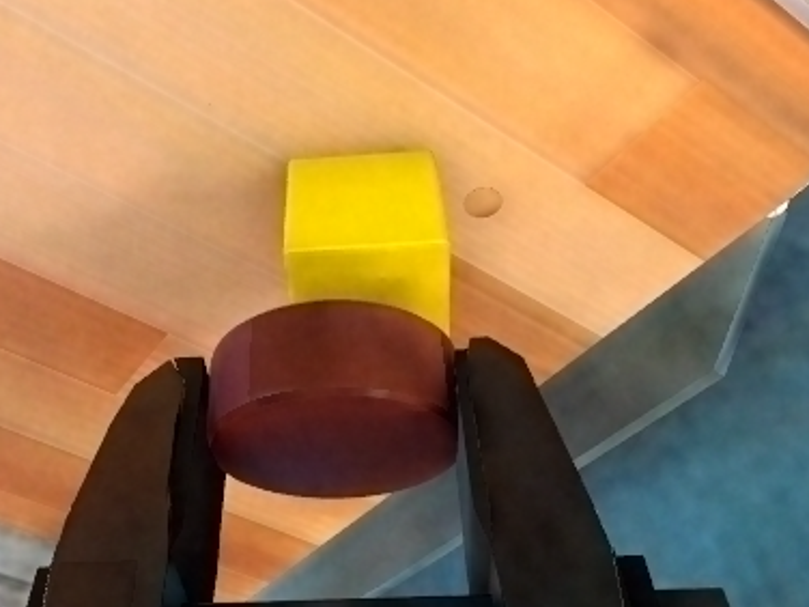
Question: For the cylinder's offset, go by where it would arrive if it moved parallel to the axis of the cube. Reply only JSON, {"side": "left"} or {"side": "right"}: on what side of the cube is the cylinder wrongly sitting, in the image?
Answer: {"side": "left"}
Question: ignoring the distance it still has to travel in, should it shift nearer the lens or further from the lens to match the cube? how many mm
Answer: further from the lens, 2 mm
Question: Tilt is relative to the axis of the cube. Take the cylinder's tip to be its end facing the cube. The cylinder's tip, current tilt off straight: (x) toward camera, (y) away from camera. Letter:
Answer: x
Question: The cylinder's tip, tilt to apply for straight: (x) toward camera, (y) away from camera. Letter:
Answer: y
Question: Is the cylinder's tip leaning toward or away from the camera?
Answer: It's leaning toward the camera.
